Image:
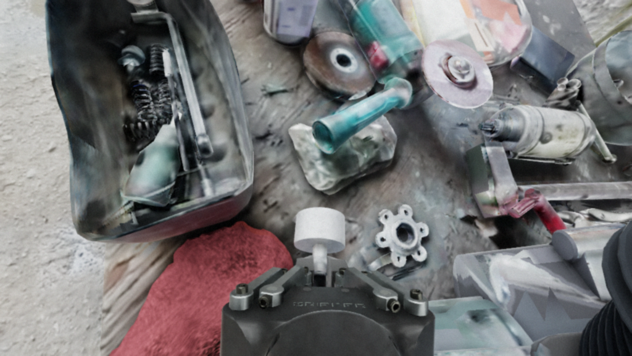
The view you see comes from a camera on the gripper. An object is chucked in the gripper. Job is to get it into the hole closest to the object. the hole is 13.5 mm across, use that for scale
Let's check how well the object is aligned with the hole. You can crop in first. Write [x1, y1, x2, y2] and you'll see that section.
[280, 210, 380, 310]
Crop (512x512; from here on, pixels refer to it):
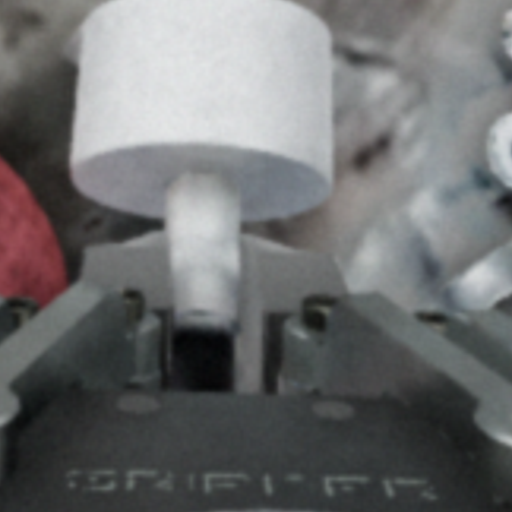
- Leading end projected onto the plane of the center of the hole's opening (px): [203, 178]
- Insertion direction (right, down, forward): [0.05, -0.85, 0.53]
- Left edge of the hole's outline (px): [162, 184]
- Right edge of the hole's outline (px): [238, 188]
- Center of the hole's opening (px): [200, 186]

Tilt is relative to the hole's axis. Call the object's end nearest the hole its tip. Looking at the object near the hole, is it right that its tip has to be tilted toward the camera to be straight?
Yes

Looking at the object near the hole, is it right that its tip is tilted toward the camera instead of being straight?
No

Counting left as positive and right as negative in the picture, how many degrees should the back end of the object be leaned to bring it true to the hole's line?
1.6°

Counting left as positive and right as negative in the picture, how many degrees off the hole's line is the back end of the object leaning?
-1.6°
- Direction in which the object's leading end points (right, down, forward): [0.02, -0.66, 0.75]
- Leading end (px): [202, 186]

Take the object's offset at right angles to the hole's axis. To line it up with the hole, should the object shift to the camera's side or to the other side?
the other side

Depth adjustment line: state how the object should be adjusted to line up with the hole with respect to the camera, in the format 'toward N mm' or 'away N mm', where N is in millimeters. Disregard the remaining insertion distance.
away 4.8 mm
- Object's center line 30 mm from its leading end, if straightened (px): [195, 365]
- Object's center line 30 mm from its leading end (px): [201, 348]
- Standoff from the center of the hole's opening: 1.5 mm
